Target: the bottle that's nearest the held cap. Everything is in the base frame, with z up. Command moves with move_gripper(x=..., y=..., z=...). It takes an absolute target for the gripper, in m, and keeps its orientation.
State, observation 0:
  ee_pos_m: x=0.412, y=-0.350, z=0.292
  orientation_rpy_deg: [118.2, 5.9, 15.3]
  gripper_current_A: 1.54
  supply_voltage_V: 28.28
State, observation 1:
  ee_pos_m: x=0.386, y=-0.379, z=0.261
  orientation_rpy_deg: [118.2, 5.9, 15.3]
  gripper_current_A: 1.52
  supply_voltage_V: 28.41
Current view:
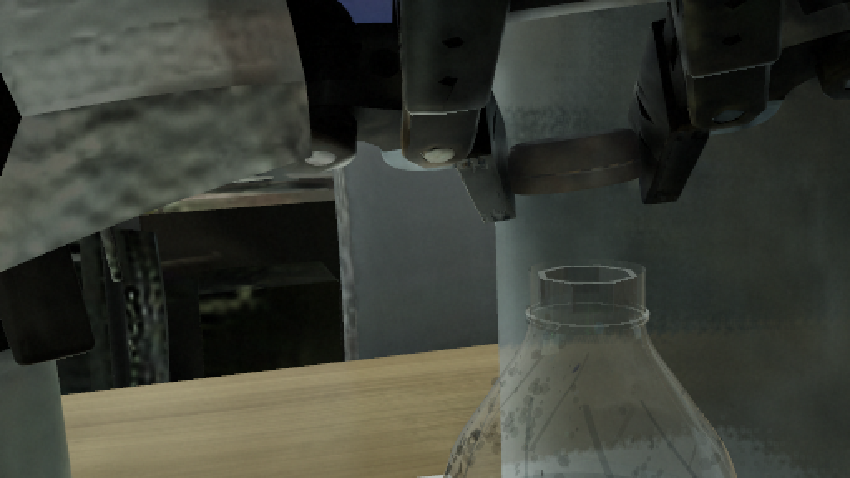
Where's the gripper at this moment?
x=0.386, y=-0.379, z=0.261
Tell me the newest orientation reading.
[118.2, 5.9, 15.3]
